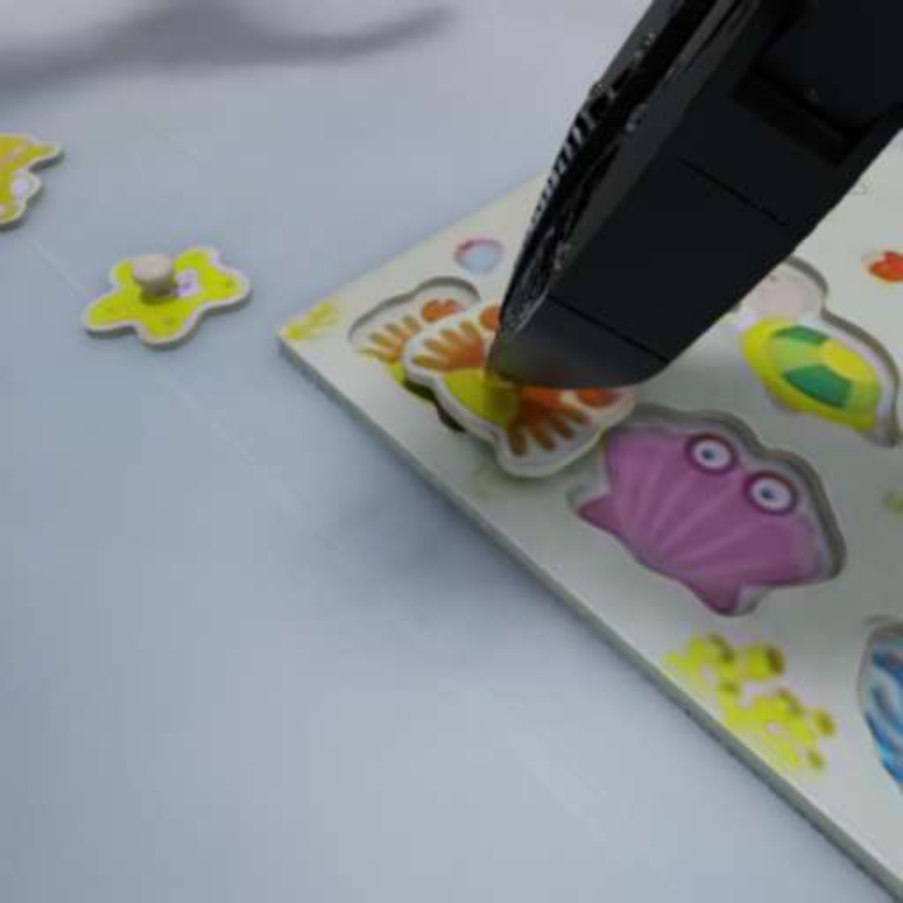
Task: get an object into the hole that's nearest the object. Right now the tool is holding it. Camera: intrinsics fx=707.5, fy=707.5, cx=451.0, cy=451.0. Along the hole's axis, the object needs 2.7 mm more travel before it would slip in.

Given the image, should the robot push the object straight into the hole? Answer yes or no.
No. Twist the object 2 degrees counterclockwise, as seen from its upper end. Move the object 16 mm left and 17 mm away from the camera. Then slide it straight in.

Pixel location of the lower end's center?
(515, 381)

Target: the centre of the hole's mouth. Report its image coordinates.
(456, 345)

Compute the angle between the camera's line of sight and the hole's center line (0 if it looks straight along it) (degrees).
47 degrees

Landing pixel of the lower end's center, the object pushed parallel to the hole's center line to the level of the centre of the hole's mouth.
(514, 388)
